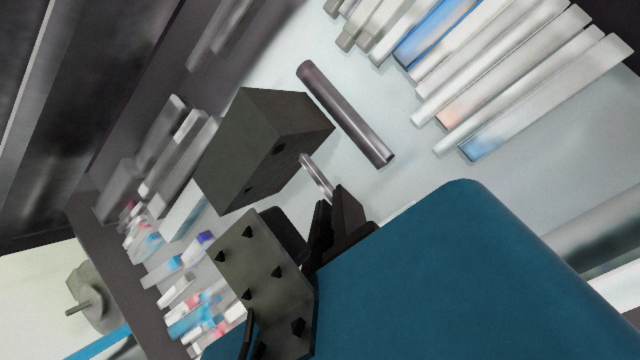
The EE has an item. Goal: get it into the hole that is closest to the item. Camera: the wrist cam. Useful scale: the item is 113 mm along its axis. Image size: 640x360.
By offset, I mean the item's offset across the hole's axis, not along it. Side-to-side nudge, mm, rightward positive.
-10.2 mm
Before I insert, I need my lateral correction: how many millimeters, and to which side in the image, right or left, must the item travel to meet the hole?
10.2 mm, left
